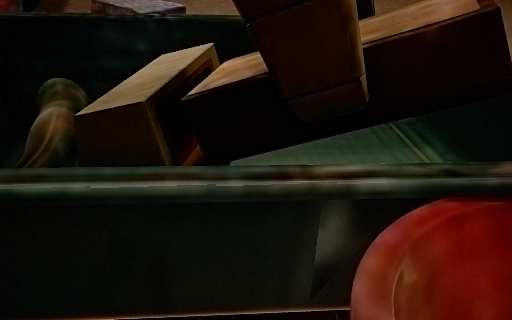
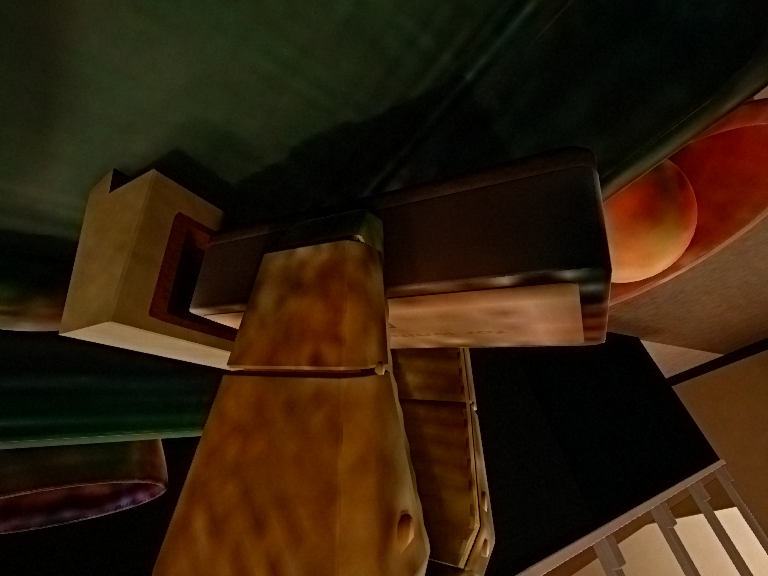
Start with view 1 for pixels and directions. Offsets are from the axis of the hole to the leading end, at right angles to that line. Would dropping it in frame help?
Yes
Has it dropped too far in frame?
No
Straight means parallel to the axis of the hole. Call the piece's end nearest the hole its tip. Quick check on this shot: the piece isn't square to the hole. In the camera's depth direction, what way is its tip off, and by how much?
Away from the camera, 3°
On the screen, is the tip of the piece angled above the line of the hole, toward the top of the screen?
No
